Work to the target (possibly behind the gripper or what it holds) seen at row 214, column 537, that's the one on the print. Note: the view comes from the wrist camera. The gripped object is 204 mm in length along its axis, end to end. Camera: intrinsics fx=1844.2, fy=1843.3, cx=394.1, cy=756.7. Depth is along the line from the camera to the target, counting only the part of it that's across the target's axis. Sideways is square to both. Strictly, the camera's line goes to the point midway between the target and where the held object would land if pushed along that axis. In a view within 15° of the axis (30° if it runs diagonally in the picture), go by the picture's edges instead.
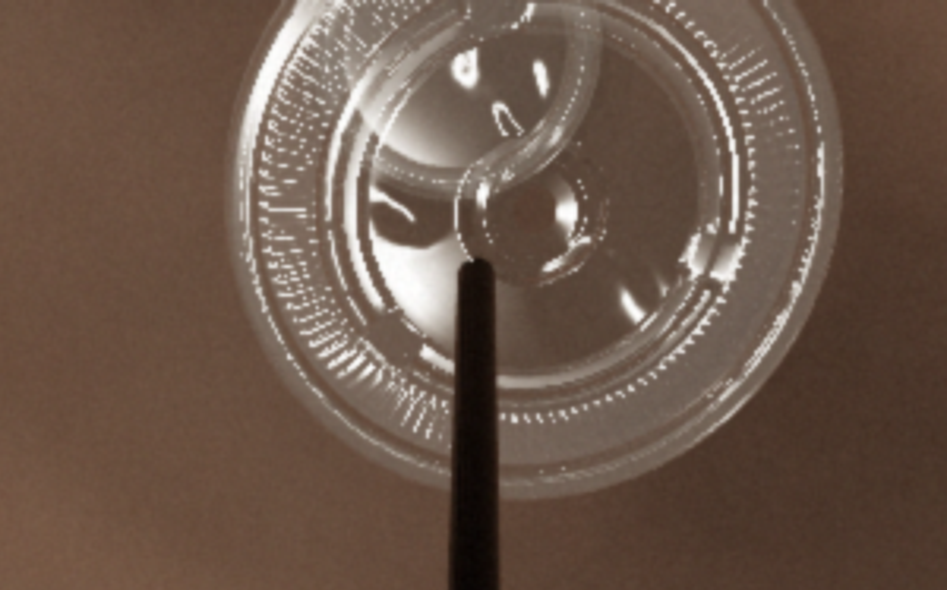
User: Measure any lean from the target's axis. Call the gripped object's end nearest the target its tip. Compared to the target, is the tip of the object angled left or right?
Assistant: Right.
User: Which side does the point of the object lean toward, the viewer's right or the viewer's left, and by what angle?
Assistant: The viewer's right, 6.9°
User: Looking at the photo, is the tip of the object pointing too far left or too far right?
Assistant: It's pointing too far right.
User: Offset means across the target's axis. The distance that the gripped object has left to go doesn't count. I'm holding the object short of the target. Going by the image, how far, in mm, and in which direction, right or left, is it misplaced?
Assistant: 12.3 mm, left
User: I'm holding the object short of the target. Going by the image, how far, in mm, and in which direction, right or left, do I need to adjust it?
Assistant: 12.3 mm, right
